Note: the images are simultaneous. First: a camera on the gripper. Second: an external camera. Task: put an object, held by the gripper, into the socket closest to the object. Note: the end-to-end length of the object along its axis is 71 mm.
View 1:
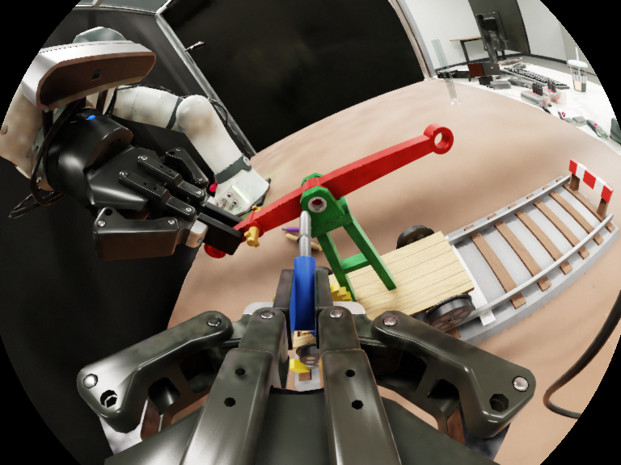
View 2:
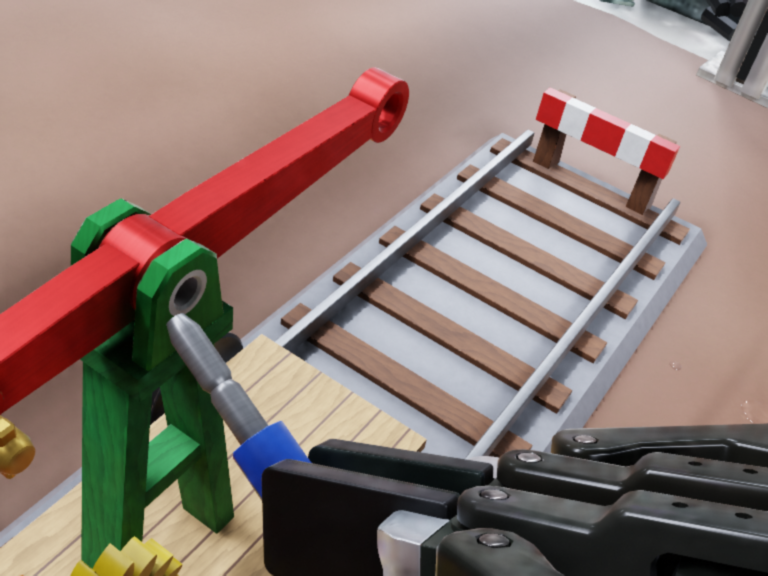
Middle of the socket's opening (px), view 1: (317, 204)
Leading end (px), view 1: (305, 212)
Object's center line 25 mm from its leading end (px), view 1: (305, 249)
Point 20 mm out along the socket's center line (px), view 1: (319, 223)
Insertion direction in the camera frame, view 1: [-0.03, -0.63, 0.77]
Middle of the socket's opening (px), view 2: (187, 293)
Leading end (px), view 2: (175, 319)
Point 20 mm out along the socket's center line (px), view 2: (255, 337)
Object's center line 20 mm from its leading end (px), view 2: (226, 394)
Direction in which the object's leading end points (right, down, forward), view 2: [-0.59, -0.78, 0.21]
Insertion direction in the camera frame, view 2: [-0.82, -0.48, 0.33]
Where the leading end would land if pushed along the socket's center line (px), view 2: (159, 309)
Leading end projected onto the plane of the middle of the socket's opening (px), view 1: (304, 208)
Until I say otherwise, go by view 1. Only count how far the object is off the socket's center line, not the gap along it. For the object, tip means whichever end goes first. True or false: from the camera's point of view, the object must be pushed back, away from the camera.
False
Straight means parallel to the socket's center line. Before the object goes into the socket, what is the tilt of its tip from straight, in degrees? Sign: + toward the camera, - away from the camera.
+23°
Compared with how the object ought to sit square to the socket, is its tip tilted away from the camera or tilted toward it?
Toward it
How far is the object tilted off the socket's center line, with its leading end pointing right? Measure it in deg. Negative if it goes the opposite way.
2
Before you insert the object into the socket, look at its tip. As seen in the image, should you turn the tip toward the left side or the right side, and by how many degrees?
The left side, 2 degrees
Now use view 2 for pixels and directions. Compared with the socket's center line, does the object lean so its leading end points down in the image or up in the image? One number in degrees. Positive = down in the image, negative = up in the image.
-21
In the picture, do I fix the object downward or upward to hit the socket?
Fix it upward in the picture.
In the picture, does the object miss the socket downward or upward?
It misses downward in the picture.
